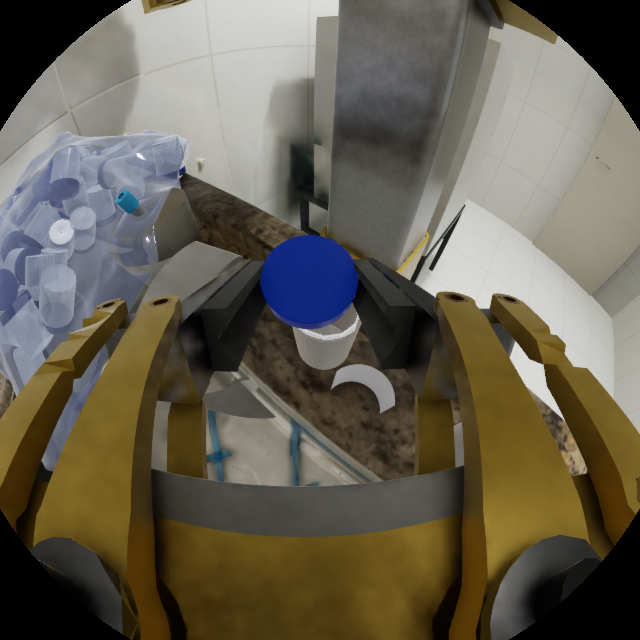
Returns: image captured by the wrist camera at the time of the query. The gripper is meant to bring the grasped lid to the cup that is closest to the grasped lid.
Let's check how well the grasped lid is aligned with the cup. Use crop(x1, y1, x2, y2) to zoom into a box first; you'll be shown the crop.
crop(210, 220, 390, 400)
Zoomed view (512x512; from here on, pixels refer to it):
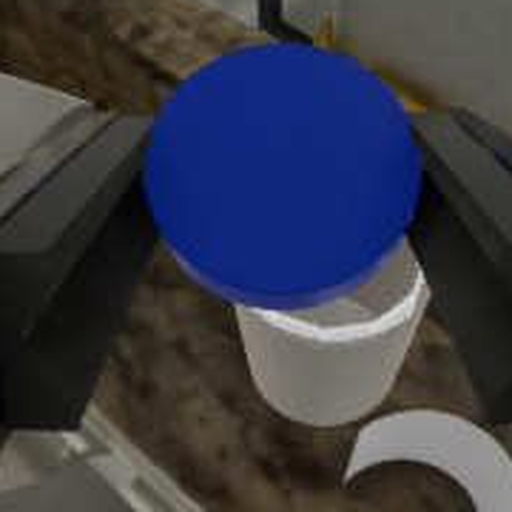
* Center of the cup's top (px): (332, 246)
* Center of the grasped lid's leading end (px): (282, 182)
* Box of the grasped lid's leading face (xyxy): [153, 71, 413, 310]
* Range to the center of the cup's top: 14.6 cm
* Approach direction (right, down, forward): [-0.02, 0.50, 0.87]
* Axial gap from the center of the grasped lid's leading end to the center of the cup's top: 2.2 cm
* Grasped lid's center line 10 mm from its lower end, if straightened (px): (282, 145)
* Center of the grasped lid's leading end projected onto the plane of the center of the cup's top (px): (284, 250)

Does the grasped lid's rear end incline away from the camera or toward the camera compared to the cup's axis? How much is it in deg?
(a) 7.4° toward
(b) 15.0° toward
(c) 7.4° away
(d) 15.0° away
b

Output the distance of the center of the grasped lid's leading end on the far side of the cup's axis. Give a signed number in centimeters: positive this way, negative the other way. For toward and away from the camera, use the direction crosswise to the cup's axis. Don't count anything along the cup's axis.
-0.1

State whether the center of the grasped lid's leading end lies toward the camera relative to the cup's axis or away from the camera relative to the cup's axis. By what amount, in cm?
0.1 cm toward

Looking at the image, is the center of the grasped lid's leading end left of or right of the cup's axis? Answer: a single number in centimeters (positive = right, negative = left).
-1.0

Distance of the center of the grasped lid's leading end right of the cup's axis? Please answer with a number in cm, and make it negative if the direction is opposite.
-1.0
